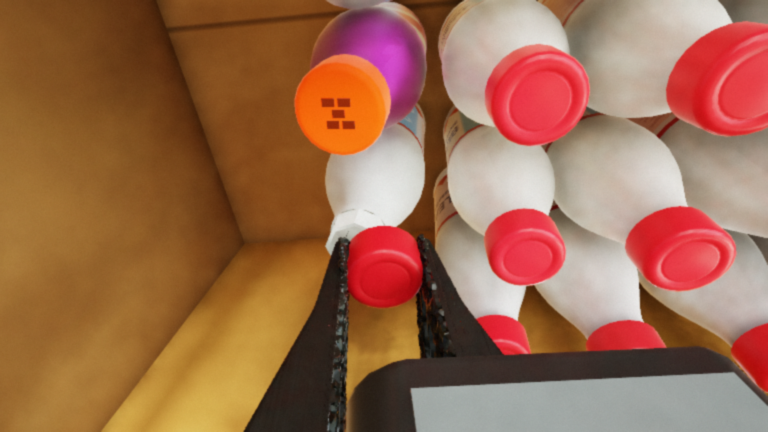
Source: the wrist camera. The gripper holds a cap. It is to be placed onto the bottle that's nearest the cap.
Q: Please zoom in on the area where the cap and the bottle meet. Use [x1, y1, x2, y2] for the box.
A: [260, 180, 440, 360]
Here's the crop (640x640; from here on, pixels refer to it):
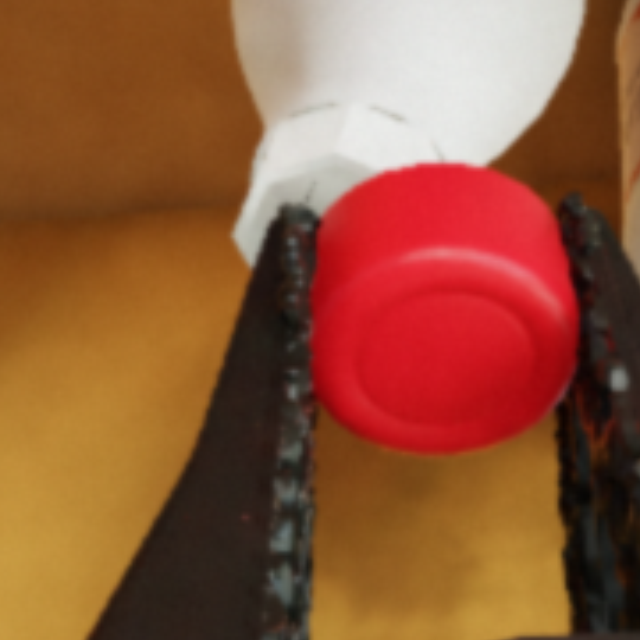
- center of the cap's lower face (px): (435, 272)
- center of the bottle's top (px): (338, 243)
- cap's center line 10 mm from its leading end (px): (441, 334)
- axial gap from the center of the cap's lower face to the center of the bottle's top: 3.1 mm
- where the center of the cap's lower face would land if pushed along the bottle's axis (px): (438, 255)
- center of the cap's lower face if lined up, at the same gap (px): (333, 260)
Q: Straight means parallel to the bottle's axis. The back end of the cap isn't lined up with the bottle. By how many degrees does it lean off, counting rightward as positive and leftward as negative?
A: +10°
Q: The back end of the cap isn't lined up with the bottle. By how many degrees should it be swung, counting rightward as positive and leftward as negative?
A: -10°
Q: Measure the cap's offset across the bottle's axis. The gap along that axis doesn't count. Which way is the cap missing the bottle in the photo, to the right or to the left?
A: It's missing it to the right.
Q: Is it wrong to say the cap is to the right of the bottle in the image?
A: No
